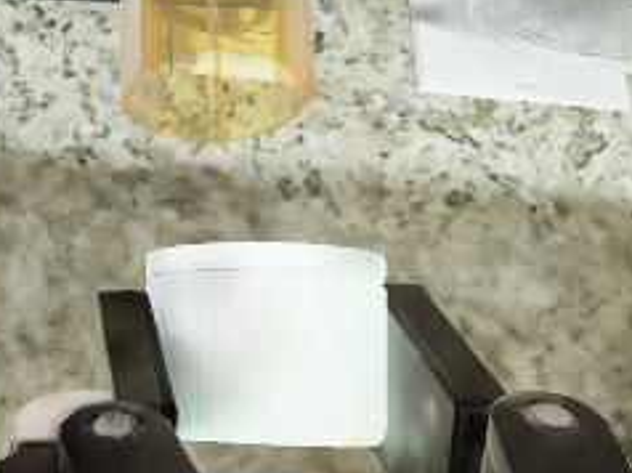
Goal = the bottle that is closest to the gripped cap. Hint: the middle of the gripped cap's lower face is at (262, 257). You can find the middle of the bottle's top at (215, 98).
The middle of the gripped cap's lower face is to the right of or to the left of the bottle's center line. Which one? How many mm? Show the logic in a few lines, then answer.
Leading end at (262, 257), bottle at (215, 98)
Gap along the axis ≈ 20.8 mm
Pushed straight on, it lands at (256, 123)
Its miss has a component of 39.7 px to the right
Scale that way ≈ 7.27 px/mm
Offset = 39.7 / 7.27 = 5.5 mm
Answer: 5.5 mm right

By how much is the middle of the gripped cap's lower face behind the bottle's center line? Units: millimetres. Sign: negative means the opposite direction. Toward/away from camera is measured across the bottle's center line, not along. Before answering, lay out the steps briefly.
Leading end at (262, 257), bottle at (215, 98)
Gap along the axis ≈ 20.8 mm
Pushed straight on, it lands at (256, 123)
Its miss has a component of 27.4 px away from the viewer
Scale that way ≈ 3.61 px/mm
Offset = 27.4 / 3.61 = 7.6 mm
Answer: 7.6

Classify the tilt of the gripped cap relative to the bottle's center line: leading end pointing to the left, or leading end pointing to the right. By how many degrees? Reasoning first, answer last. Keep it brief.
Leading end at (262, 257)
20 mm back along its center line: (260, 405)
If it were straight, that would be at (269, 399)
The difference has a component of 8.9 px to the left
At about 7.77 px/mm, that's 8.9 / 7.77 = 1.1 mm
Its rear end leans asin(1.1 / 20) = 3° that way, so its leading end points to the right
Answer: 3 deg right

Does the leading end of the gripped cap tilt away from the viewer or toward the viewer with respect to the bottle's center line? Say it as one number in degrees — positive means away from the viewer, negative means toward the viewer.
-16
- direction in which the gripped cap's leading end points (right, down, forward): [0.04, -0.99, 0.12]
